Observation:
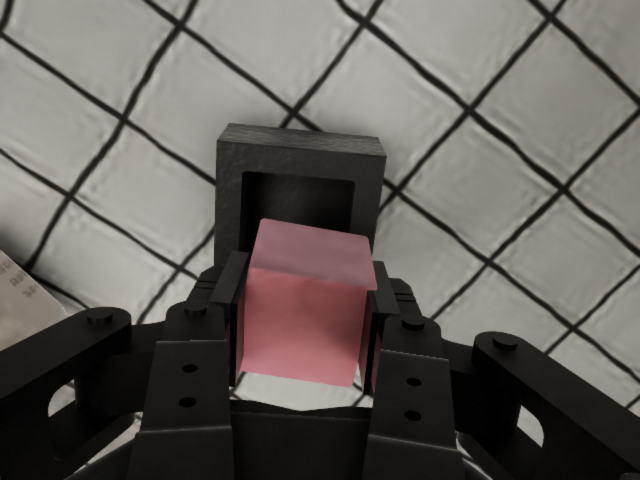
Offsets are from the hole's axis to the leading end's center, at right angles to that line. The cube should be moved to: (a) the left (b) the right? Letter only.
a
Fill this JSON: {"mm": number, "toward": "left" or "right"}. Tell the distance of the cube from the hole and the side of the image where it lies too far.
{"mm": 5, "toward": "right"}
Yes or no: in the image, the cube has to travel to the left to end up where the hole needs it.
Yes
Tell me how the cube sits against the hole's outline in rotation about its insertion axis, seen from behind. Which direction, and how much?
Clockwise, 5.4 degrees
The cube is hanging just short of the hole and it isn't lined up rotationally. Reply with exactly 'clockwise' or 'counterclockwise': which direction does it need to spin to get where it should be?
counterclockwise
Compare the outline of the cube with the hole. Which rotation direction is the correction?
Counterclockwise
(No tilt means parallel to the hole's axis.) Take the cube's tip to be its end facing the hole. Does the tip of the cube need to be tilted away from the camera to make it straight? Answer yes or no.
yes
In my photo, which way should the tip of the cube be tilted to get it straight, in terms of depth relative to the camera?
Away from the camera
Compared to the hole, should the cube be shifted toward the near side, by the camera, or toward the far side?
Toward the near side, 10 mm.
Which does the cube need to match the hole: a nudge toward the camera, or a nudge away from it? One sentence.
It needs a nudge toward the camera.
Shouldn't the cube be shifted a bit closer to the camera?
Yes
